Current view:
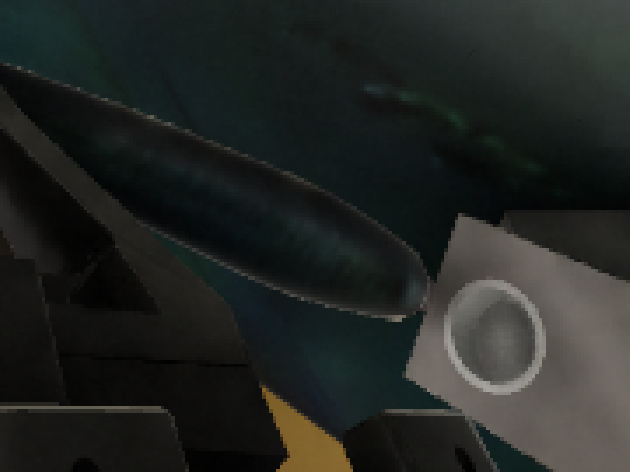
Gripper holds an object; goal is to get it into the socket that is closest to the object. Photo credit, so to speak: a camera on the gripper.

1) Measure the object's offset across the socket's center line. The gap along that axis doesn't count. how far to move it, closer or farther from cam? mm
closer, 13 mm
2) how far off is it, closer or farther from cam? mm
farther, 13 mm
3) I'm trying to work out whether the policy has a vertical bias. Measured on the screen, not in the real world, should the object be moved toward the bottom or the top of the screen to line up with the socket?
Bottom
